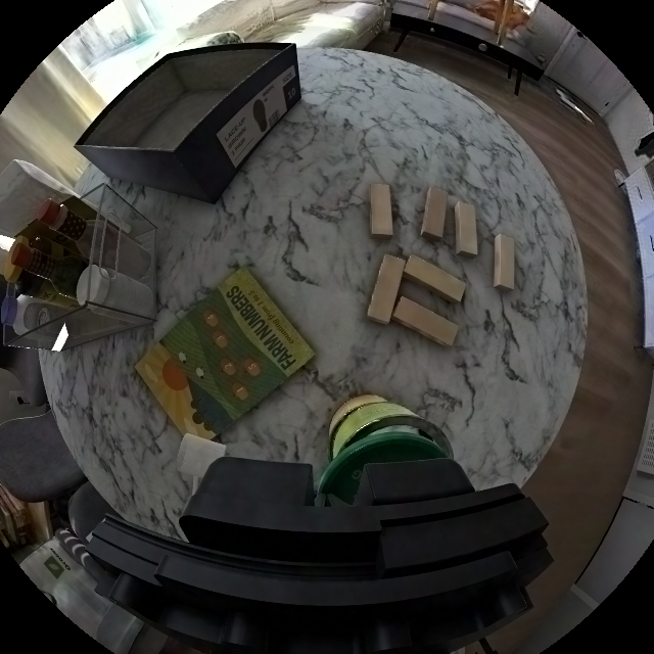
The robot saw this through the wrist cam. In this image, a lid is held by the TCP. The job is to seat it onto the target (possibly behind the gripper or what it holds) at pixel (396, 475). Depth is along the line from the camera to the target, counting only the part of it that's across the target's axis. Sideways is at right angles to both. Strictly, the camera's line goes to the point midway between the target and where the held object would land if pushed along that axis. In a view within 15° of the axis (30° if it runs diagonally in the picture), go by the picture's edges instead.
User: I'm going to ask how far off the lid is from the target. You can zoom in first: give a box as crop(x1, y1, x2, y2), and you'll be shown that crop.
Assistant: crop(240, 390, 490, 640)
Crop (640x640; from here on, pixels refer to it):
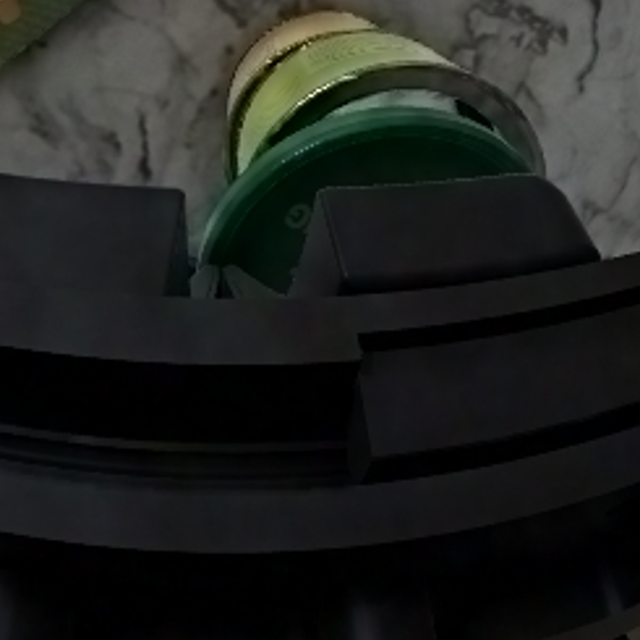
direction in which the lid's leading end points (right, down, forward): [0.00, 0.09, 1.00]

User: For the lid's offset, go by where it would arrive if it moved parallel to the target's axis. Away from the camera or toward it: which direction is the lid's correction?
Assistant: Toward the camera.

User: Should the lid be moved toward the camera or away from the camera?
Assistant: toward the camera
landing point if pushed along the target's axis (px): (369, 246)
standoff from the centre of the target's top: 14.1 mm
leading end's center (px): (379, 270)

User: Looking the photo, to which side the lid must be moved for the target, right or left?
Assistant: Right

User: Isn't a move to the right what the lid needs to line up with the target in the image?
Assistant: Yes
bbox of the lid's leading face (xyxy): [197, 105, 544, 399]
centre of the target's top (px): (398, 217)

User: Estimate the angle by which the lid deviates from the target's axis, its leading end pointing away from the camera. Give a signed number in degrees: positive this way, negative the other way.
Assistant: -3
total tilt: 3°
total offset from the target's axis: 11.0 mm
